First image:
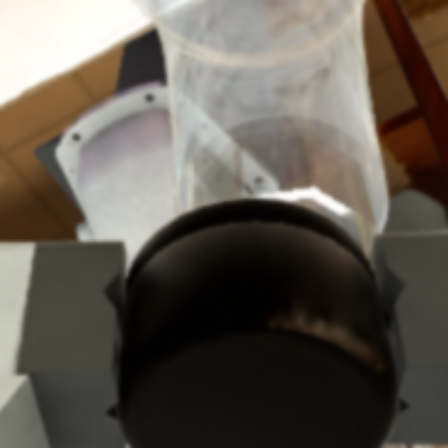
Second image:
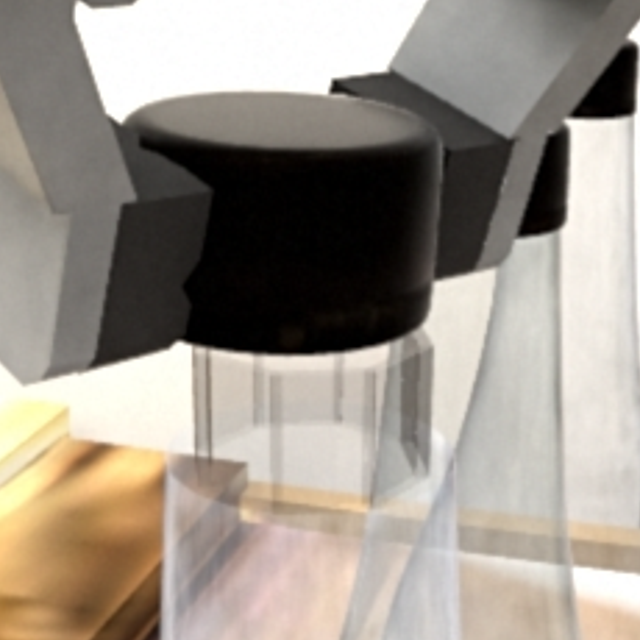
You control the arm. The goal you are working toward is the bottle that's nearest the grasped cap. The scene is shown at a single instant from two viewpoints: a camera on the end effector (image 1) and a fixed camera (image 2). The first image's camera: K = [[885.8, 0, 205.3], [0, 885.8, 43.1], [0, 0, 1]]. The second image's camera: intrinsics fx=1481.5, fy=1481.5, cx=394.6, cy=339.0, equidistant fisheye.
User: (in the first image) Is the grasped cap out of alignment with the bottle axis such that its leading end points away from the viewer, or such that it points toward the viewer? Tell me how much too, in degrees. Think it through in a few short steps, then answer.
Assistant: If it were straight, the grasped cap would be seen about 41° from end-on
It's seen about 44° from end-on
Its rear end leans 44 - 41 = 3° away from the viewer, so its leading end points toward the viewer
=> 3 degrees toward
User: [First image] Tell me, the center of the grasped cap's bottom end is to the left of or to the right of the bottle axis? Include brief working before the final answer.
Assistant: Leading end at (249, 295), bottle at (287, 268)
Gap along the axis ≈ 4.6 mm
Pushed straight on, it lands at (247, 270)
Its miss has a component of 39.9 px to the left
Scale that way ≈ 8.01 px/mm
Offset = 39.9 / 8.01 = 5.0 mm
=> left
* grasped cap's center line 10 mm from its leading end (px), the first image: (254, 361)
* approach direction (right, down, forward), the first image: [0.01, -0.43, 0.91]
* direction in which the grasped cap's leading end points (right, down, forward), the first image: [-0.01, -0.47, 0.88]
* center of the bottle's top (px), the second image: (309, 334)
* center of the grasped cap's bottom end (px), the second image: (272, 300)
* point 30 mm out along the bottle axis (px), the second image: (312, 28)
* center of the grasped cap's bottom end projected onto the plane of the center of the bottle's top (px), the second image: (273, 346)
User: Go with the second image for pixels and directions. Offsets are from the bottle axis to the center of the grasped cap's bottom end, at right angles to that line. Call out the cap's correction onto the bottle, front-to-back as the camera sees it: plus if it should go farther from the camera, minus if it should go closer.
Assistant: +3.5 mm
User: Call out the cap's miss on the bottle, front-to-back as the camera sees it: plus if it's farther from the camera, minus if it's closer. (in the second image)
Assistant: -3.5 mm
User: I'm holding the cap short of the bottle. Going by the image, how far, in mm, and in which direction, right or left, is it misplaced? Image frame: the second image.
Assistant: 3.5 mm, left
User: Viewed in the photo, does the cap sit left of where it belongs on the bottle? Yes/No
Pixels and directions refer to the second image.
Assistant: Yes
